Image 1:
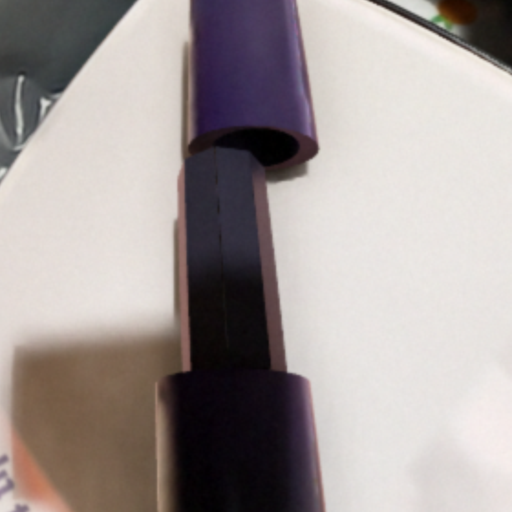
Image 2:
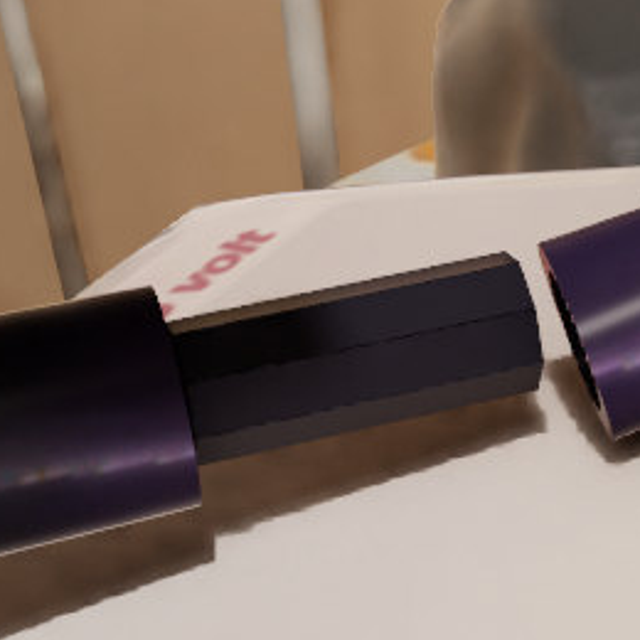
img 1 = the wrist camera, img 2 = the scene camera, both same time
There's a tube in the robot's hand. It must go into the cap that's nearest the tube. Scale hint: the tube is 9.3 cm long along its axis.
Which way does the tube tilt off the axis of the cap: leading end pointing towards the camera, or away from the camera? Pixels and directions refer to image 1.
away
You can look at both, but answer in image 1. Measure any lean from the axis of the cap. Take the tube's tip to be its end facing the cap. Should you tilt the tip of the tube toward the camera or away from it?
toward
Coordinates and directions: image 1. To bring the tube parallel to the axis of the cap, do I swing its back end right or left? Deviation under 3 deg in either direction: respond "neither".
neither
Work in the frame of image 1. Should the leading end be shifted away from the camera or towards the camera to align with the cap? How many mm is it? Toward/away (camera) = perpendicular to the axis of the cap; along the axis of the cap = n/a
0 mm
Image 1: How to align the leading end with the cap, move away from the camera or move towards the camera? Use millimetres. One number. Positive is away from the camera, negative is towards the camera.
0
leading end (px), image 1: (220, 173)
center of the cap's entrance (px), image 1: (254, 149)
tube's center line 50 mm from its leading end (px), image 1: (243, 510)
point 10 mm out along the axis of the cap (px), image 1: (258, 207)
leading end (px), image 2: (521, 320)
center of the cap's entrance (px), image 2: (575, 340)
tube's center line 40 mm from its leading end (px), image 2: (106, 409)
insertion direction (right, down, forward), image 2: [0.93, -0.34, 0.14]
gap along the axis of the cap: 4 mm
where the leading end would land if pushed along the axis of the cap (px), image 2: (559, 306)
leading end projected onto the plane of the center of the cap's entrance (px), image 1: (219, 151)
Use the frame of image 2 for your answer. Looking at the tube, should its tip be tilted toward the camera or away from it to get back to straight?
toward
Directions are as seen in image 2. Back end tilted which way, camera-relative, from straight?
Toward the camera.
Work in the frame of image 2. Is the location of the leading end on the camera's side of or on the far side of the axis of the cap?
far side
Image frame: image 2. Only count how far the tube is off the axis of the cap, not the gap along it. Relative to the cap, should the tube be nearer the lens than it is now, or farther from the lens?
Nearer
